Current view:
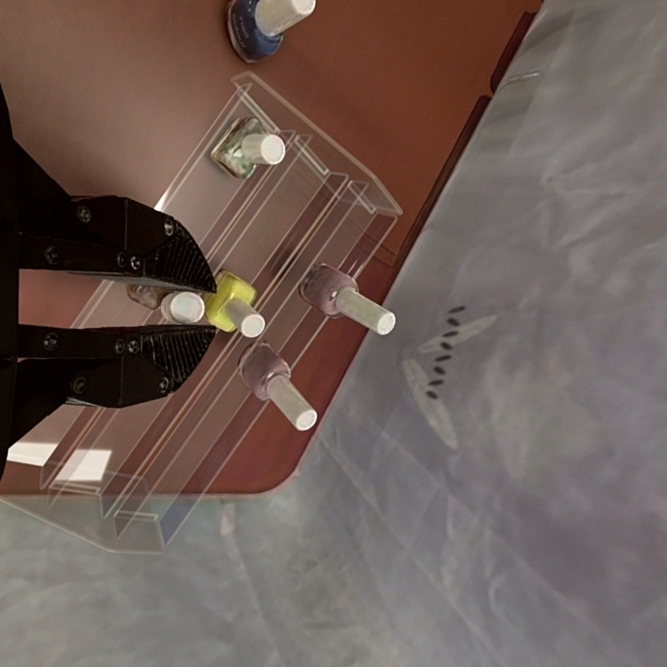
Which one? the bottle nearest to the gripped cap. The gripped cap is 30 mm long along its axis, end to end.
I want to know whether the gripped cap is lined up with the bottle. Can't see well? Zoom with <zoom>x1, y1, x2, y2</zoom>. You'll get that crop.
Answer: <zoom>120, 250, 220, 350</zoom>
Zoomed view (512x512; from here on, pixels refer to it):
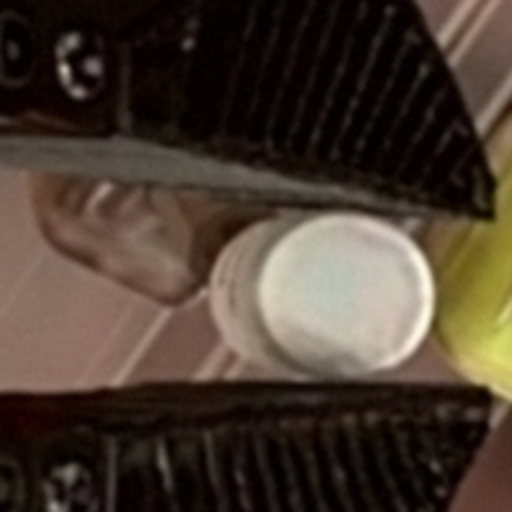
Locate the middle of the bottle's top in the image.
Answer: (244, 254)
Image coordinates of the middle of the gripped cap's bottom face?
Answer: (294, 296)
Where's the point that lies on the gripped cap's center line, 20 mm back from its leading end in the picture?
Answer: (327, 295)
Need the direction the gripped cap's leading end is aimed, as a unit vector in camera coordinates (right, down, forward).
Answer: [-0.52, -0.06, 0.85]
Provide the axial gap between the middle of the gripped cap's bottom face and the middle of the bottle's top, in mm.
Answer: 24
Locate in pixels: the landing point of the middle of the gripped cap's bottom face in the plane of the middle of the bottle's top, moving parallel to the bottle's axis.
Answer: (248, 226)
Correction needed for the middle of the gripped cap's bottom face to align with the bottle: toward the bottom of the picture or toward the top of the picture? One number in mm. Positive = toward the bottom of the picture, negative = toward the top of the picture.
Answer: +3
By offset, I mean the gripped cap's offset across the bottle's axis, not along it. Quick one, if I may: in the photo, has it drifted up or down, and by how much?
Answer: Up, 3 mm
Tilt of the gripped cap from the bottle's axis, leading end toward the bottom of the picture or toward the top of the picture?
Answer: down
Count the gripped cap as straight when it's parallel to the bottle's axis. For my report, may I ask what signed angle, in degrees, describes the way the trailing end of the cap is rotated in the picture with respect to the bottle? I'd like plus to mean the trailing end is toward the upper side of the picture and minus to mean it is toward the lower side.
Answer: +20°
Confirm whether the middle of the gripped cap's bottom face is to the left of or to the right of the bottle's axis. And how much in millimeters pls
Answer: 1 mm right
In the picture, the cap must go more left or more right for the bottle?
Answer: More left
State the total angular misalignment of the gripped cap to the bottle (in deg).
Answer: 20
